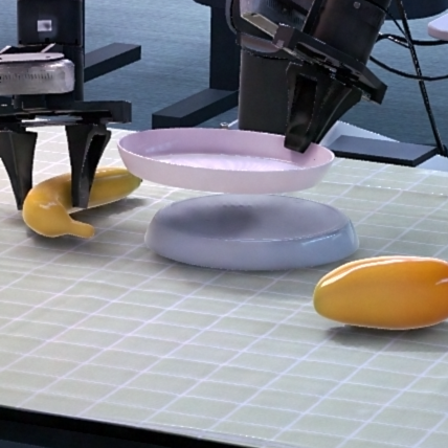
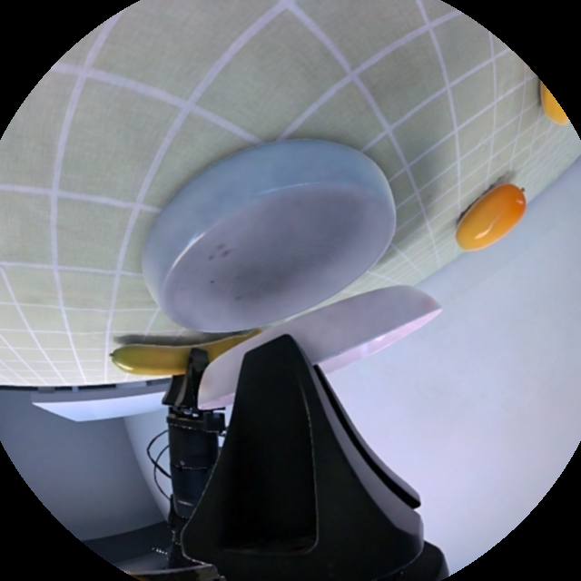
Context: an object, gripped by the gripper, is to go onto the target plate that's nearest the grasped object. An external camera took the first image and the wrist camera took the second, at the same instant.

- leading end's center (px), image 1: (224, 174)
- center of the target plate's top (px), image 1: (252, 215)
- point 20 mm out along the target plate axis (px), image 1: (253, 193)
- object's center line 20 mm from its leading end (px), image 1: (226, 151)
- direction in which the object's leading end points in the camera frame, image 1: [-0.08, 0.97, 0.22]
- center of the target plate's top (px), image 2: (289, 285)
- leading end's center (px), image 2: (314, 344)
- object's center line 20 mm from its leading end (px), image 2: (324, 368)
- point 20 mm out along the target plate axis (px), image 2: (300, 311)
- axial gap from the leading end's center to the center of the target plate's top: 40.3 mm
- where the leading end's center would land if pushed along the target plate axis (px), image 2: (295, 298)
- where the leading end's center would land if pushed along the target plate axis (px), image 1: (223, 220)
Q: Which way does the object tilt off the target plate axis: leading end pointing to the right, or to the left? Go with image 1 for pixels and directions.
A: left
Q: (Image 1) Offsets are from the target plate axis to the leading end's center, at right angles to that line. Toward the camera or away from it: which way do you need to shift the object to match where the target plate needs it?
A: Away
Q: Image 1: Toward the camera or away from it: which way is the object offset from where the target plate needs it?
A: Toward
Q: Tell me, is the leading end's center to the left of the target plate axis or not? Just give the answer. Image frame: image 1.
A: yes
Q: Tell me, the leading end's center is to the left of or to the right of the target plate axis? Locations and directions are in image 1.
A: left
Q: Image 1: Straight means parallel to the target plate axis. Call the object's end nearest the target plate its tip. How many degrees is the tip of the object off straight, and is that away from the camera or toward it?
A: 3°, toward the camera
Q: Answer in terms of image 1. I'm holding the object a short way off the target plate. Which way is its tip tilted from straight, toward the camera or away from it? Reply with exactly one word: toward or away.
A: toward
